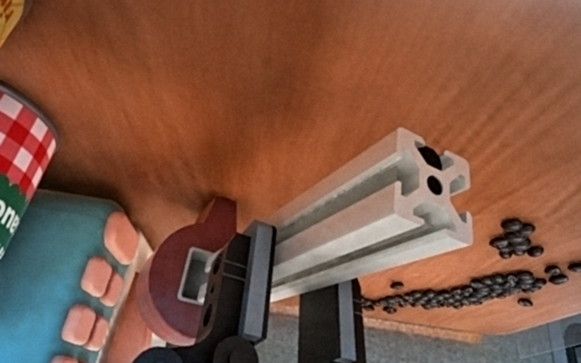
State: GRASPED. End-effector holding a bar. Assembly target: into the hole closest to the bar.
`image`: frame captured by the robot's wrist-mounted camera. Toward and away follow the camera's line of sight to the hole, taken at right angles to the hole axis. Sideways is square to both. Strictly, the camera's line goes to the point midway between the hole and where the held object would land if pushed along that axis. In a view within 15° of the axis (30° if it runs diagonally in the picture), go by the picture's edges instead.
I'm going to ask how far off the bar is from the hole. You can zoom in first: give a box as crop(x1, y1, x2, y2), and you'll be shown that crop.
crop(140, 160, 330, 350)
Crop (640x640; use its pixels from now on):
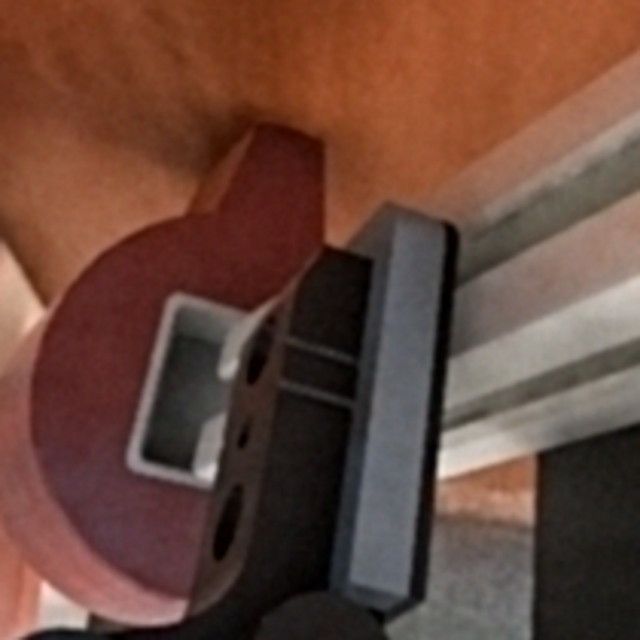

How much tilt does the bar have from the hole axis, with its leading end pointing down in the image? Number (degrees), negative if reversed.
-1

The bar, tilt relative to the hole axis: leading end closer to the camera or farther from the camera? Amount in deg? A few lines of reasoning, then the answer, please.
Leading end at x=282, y=417
50 mm back along its center line: x=433, y=346
If it were straight, that would be at x=439, y=336
The difference has a component of 9.8 px closer to the camera
At about 7.91 px/mm, that's 9.8 / 7.91 = 1.2 mm
Its rear end leans asin(1.2 / 50) = 1° that way, so its leading end points farther from the camera
=> 1° farther

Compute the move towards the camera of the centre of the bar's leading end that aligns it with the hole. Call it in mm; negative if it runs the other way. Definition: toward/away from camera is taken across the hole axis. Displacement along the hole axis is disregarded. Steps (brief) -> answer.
Leading end at x=282, y=417, hole at x=233, y=399
Gap along the axis ≈ 4.5 mm
Pushed straight in, it lands at x=271, y=423
Its miss has a component of 22.5 px farther from the camera
Scale that way ≈ 6.78 px/mm
Offset = 22.5 / 6.78 = 3.3 mm
=> 3.3

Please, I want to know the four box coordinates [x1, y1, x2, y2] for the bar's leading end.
[190, 324, 366, 512]

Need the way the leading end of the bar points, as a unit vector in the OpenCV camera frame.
[-0.47, 0.36, 0.81]

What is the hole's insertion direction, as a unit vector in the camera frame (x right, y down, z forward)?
[-0.48, 0.38, 0.79]

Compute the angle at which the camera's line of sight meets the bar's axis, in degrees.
21
